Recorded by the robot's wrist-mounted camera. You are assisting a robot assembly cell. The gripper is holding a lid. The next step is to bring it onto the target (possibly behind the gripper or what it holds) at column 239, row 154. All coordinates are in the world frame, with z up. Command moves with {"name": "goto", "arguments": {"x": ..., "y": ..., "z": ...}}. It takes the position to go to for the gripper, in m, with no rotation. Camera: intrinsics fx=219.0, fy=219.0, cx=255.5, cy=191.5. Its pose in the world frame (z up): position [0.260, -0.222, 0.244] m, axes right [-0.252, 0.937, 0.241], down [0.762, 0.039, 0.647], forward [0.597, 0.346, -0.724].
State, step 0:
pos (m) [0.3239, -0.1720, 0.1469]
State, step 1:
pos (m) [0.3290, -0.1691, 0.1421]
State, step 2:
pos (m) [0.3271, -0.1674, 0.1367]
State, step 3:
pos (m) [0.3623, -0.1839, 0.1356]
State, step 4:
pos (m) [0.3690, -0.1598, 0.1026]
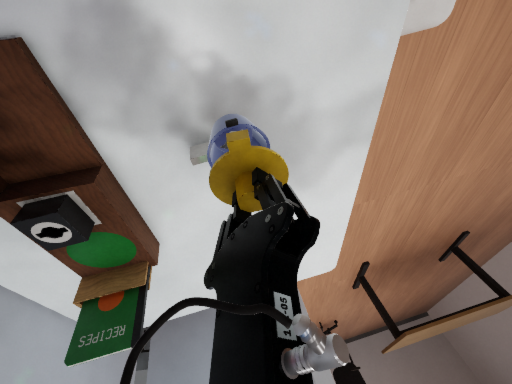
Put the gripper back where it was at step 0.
{"name": "goto", "arguments": {"x": 0.3239, "y": -0.1720, "z": 0.1469}}
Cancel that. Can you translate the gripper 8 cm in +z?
{"name": "goto", "arguments": {"x": 0.3690, "y": -0.1598, "z": 0.1826}}
